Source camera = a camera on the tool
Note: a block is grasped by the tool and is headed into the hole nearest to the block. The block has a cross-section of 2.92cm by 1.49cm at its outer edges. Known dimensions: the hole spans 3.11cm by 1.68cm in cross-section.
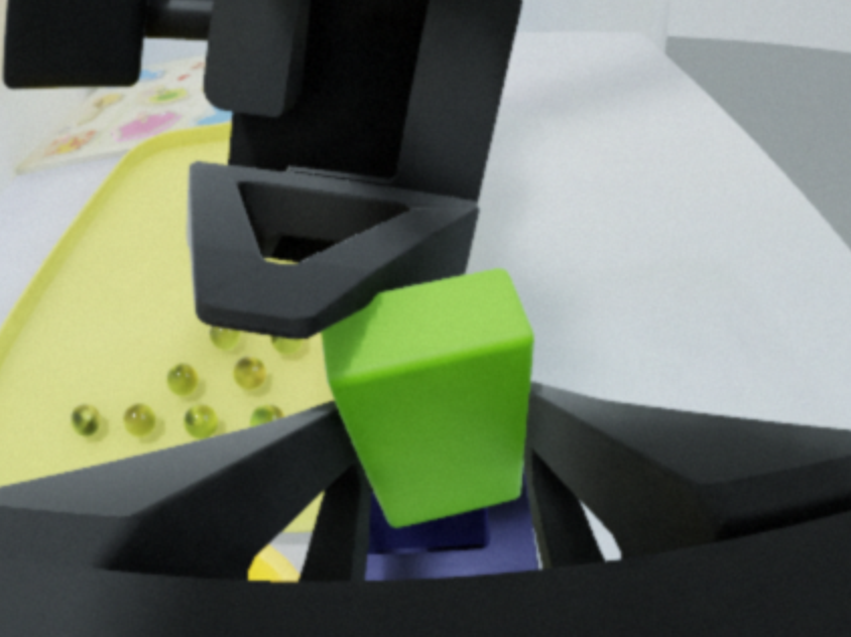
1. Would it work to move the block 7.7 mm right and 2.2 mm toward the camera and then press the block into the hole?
No. That move goes the wrong way. Tilt the block's upper end 7° away from the camera, pivoting on its bottom. Turn it 10° clockwise, as seen from its upper end. Move the block 7.7 mm left and 2.2 mm toward the camera. Then push it straight in.

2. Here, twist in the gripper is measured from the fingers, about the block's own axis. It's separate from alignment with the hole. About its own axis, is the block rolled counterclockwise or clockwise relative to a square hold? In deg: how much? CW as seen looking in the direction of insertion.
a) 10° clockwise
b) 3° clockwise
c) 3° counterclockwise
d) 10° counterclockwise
d
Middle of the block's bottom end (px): (449,486)
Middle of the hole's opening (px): (419,520)
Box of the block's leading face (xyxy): [378, 442, 522, 531]
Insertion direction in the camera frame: [0.02, 0.74, 0.67]
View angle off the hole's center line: 28°
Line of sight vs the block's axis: 24°
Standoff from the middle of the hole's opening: 9.5 mm
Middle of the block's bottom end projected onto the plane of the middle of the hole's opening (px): (451,506)
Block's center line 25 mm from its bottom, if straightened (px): (441,418)
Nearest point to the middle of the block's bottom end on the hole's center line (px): (415,500)
